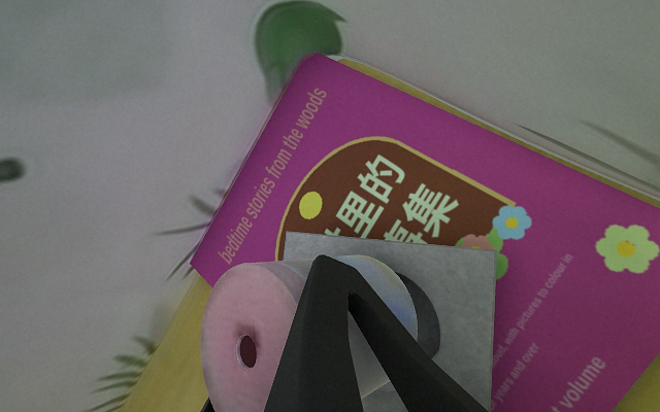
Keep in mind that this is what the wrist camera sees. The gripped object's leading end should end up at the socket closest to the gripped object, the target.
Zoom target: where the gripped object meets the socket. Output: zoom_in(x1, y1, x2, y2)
zoom_in(210, 92, 530, 412)
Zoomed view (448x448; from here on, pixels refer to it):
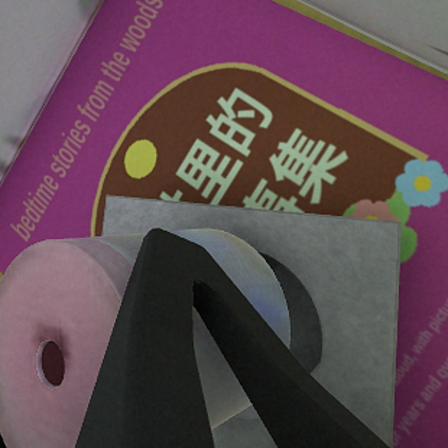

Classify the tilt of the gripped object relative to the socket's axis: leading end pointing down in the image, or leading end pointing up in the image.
Up
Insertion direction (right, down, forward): [0.40, 0.15, 0.90]
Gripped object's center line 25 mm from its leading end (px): (154, 332)

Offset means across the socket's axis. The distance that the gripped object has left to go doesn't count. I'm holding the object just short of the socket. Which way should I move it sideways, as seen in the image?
Right.

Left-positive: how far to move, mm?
-4.0 mm
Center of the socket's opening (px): (236, 330)
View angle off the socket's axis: 19°
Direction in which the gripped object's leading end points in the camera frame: [0.63, 0.09, 0.77]

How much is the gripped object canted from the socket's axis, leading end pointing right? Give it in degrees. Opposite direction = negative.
16

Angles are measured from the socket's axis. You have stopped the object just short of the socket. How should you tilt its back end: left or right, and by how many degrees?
Right, 16°

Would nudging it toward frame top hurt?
Yes

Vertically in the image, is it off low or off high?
High
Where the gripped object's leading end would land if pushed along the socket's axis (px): (223, 308)
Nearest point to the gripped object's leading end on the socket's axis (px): (225, 338)
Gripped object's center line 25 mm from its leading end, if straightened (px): (178, 331)
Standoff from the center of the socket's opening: 11.7 mm
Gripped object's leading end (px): (211, 314)
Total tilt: 16°
